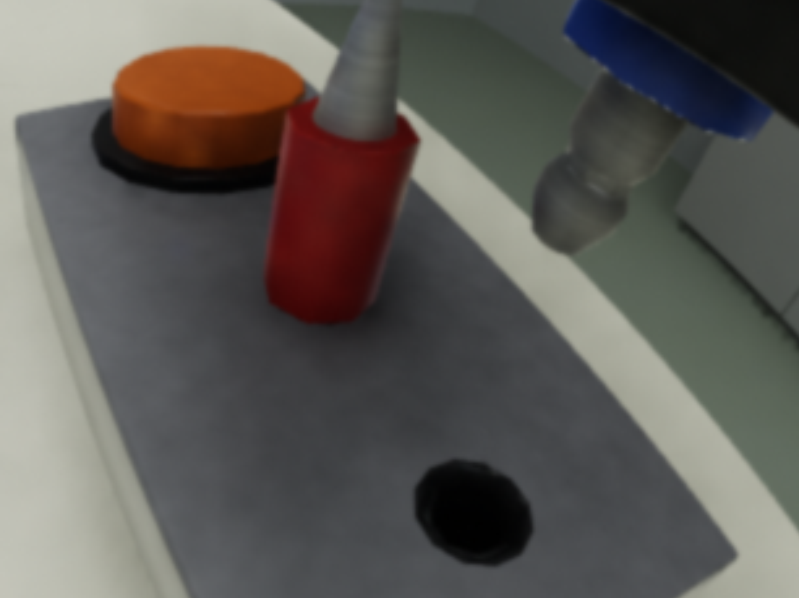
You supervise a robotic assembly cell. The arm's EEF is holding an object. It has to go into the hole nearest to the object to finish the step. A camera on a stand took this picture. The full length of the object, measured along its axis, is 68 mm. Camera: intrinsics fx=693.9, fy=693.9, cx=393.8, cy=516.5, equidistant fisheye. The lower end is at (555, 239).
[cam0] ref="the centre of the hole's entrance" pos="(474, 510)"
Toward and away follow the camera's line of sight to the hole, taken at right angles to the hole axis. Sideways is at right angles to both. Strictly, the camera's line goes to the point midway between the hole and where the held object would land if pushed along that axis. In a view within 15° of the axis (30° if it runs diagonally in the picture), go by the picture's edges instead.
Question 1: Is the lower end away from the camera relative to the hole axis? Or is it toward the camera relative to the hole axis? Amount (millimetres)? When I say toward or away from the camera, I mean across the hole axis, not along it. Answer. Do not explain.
3.8 mm away
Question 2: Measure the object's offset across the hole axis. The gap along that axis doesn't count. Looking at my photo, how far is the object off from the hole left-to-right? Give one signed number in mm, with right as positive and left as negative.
-5.5 mm
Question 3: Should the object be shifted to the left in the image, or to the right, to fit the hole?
It should be shifted to the right.
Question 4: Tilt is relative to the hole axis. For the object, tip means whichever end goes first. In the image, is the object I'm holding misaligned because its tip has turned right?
No
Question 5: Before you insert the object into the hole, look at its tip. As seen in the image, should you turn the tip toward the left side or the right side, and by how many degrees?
The right side, 6 degrees
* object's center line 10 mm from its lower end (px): (609, 152)
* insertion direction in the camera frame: [-0.23, 0.54, 0.81]
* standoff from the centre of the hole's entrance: 35.0 mm
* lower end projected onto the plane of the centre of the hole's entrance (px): (446, 468)
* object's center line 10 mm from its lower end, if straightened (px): (598, 146)
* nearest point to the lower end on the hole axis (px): (602, 286)
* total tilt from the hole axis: 6°
